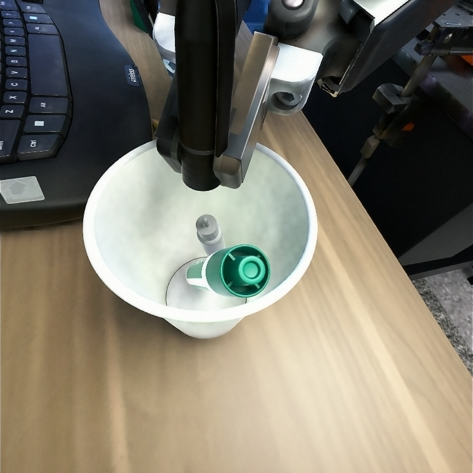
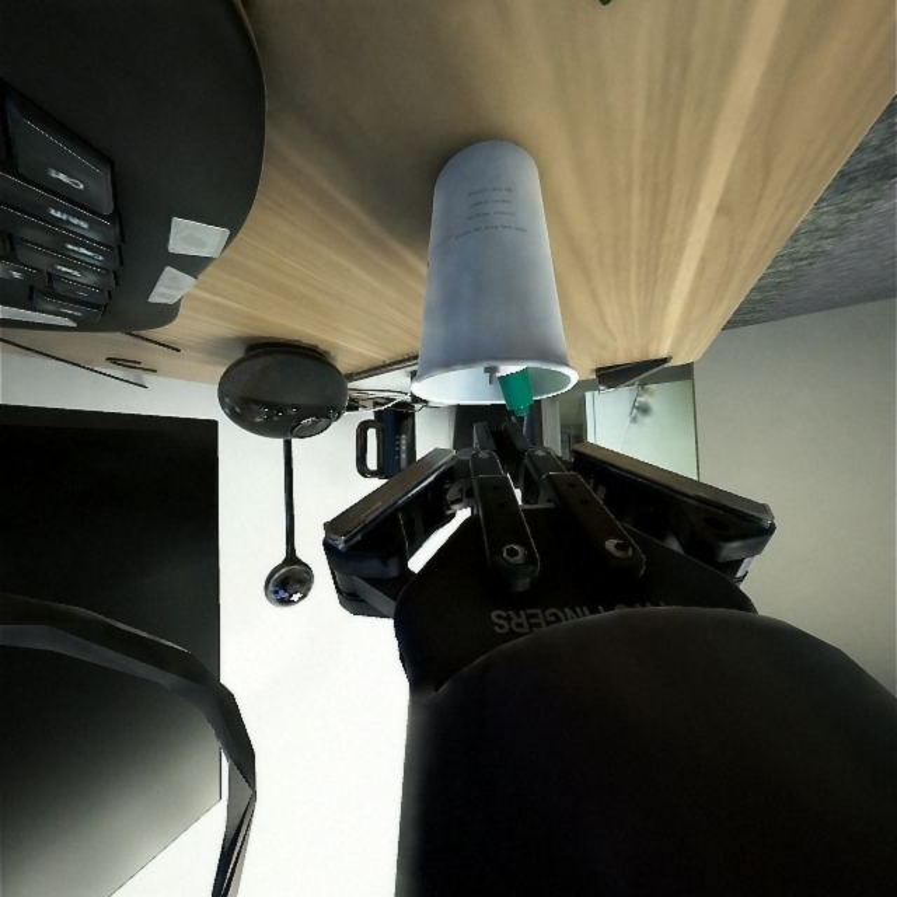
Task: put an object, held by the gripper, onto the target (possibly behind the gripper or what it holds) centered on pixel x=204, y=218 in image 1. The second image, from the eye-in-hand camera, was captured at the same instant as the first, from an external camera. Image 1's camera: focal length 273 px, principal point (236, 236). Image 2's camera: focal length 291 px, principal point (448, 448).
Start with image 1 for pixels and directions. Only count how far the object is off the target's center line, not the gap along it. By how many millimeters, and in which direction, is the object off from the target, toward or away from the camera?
3.0 mm toward the camera
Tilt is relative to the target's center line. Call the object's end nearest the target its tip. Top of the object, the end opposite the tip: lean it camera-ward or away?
Camera-ward
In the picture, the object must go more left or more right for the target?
More right
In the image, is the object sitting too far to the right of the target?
No
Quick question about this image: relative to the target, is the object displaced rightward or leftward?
It's displaced leftward.
